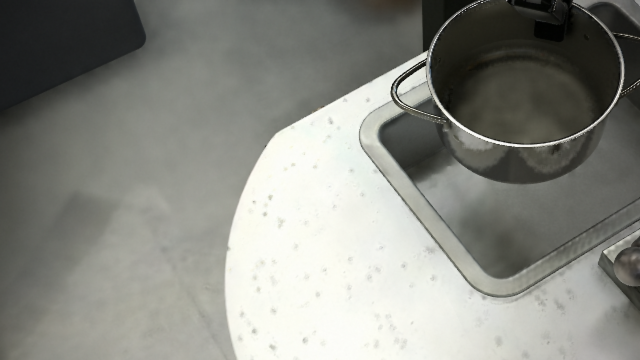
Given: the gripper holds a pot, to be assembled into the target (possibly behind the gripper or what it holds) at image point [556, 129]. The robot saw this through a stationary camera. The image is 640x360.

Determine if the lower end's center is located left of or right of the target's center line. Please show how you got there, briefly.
Lower end at x=518, y=118, target at x=556, y=129
Gap along the axis ≈ 33.4 mm
Pushed straight in, it lands at x=515, y=145
Its miss has a component of 38.7 px left
Scale that way ≈ 1.38 px/mm
Offset = 38.7 / 1.38 = 28.0 mm
Final answer: Left

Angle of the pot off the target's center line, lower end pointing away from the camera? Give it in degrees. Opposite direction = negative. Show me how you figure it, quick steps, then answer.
If it were straight, the pot would be seen about 36° from end-on
It's seen about 35° from end-on
Its top leans 36 - 35 = 1° toward the camera, so its lower end points away from the camera
Final answer: 1

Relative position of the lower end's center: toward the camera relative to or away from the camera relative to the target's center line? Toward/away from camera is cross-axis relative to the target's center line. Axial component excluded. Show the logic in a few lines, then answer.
Lower end at x=518, y=118, target at x=556, y=129
Gap along the axis ≈ 33.4 mm
Pushed straight in, it lands at x=515, y=145
Its miss has a component of 20.2 px toward the camera
Scale that way ≈ 1.11 px/mm
Offset = 20.2 / 1.11 = 18.2 mm
Final answer: Toward
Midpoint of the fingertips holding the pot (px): x=549, y=32
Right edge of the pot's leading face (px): x=594, y=127
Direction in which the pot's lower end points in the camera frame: [0.10, 0.52, 0.85]
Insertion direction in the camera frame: [0.10, 0.54, 0.84]
